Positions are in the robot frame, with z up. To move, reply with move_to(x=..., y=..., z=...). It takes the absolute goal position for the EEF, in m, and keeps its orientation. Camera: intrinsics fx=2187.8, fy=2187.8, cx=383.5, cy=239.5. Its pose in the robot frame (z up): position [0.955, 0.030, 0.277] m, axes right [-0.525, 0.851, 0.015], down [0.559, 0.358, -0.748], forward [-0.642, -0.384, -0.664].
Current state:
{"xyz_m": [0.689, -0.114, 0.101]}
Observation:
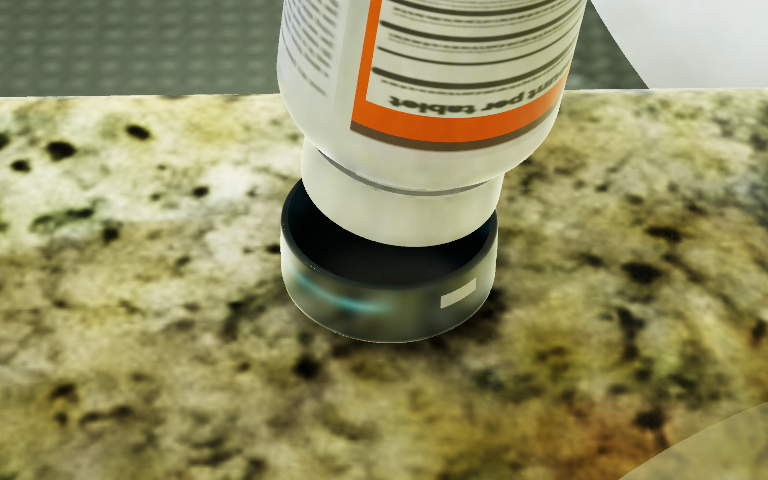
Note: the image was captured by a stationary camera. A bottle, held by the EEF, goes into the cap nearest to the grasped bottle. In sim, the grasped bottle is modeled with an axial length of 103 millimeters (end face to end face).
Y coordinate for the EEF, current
-0.114 m
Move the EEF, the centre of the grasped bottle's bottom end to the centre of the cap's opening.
move_to(x=0.695, y=-0.113, z=0.096)
